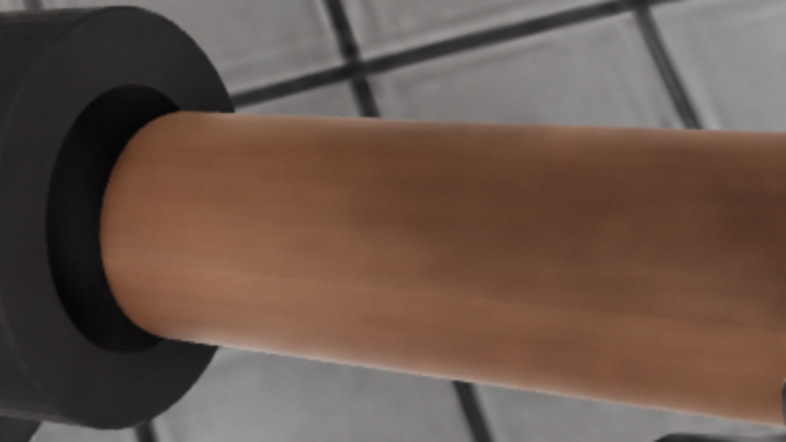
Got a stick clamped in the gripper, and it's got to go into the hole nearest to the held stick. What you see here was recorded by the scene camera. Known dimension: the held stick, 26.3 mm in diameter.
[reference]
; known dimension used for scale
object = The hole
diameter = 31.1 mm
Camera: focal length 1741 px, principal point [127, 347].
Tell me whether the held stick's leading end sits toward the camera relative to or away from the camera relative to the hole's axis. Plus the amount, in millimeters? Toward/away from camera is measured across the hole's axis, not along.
4.7 mm away
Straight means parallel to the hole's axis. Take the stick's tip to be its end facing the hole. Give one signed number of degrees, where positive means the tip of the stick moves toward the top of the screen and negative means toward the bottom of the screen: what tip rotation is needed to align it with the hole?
-2
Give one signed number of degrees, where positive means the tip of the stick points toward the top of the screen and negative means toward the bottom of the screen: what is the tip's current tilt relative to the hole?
2
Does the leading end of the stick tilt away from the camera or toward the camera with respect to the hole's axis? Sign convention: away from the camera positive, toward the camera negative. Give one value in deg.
3
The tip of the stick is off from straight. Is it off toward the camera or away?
away
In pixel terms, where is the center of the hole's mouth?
[133, 220]
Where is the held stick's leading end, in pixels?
[167, 224]
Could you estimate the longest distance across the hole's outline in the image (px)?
271
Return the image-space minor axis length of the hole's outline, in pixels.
166
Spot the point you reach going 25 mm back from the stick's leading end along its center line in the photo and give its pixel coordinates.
[345, 240]
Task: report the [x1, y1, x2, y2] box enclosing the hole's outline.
[45, 84, 211, 354]
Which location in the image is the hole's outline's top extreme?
[140, 84]
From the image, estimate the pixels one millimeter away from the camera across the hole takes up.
5.3
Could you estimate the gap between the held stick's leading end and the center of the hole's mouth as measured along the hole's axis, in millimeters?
1.3
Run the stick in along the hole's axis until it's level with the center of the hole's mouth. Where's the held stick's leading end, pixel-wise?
[158, 224]
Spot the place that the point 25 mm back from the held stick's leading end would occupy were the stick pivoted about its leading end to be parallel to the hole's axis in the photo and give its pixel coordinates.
[352, 233]
